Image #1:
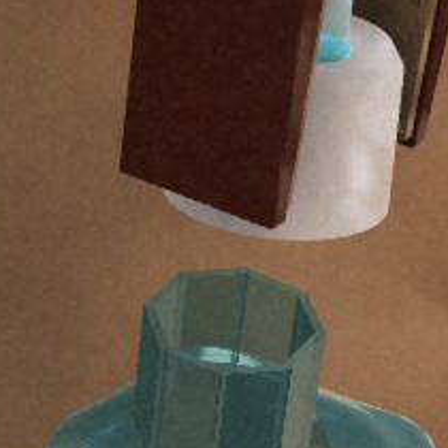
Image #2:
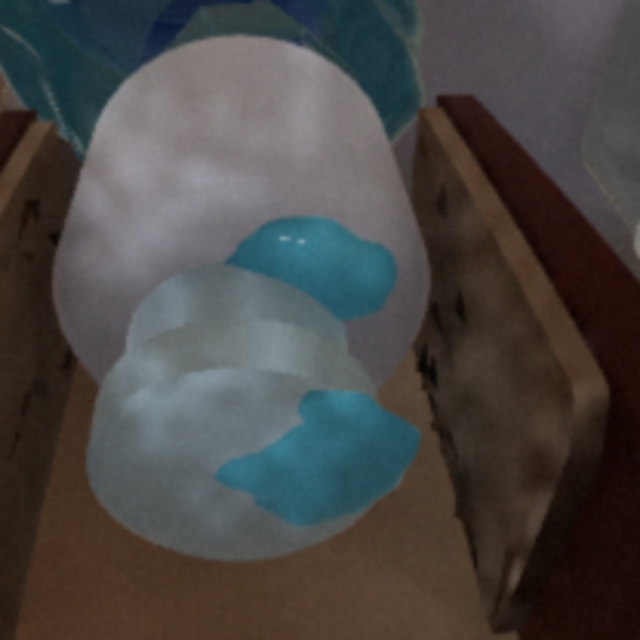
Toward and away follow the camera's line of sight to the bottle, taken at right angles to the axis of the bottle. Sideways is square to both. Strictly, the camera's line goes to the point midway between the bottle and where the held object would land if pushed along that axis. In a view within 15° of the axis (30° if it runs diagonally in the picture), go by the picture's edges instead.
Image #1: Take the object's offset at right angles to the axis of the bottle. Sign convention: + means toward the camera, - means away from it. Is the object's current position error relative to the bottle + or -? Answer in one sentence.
The error is -.

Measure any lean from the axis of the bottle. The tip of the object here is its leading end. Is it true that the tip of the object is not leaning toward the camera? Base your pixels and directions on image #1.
No

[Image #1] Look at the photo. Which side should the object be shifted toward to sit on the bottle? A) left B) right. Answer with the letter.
A
